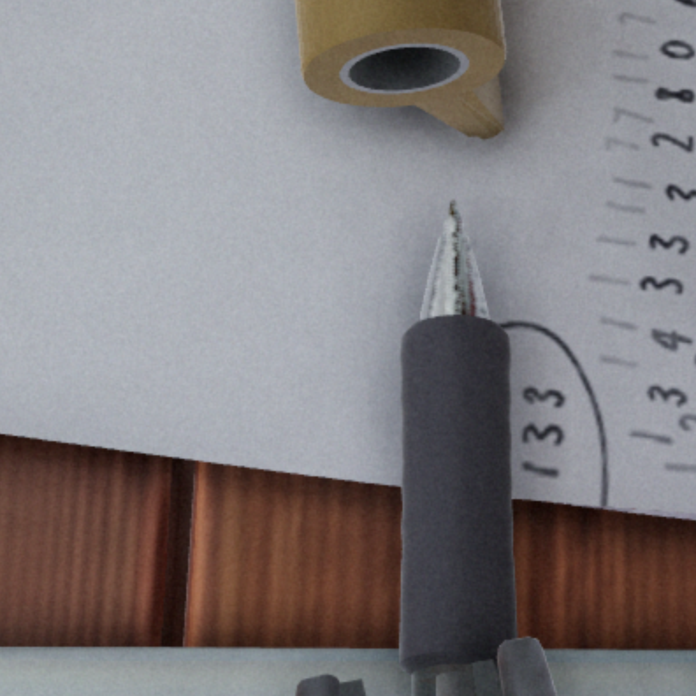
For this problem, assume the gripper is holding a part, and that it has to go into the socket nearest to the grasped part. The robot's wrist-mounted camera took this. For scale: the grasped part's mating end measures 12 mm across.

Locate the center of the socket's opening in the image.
(404, 69)

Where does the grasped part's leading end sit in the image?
(453, 200)

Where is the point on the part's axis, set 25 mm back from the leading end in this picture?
(455, 411)

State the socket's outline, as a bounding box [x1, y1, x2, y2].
[348, 47, 460, 90]

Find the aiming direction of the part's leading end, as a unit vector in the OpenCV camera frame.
[-0.01, -0.92, 0.40]

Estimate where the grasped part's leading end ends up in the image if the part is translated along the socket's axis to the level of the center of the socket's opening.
(438, 65)

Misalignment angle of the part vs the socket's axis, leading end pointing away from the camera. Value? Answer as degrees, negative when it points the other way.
8

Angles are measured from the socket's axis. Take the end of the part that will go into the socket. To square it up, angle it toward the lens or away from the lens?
Toward the lens

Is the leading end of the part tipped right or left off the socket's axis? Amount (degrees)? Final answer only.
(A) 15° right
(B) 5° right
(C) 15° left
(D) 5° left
B

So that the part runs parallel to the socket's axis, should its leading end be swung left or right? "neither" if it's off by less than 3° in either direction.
Left

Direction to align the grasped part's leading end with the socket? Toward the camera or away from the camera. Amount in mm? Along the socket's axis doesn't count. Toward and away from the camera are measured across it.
0.1 mm away
